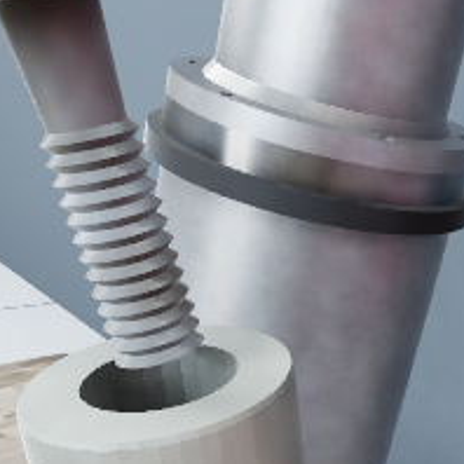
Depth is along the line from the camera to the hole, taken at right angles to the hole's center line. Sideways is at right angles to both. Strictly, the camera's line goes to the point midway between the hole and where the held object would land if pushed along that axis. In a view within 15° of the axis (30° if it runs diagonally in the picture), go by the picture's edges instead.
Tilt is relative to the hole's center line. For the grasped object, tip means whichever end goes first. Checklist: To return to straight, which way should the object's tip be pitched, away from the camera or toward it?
The tip should be pitched 4° away from the camera.

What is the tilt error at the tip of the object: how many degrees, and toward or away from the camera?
4° toward the camera

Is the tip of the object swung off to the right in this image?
Yes.

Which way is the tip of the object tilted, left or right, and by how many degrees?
Right, 7 degrees
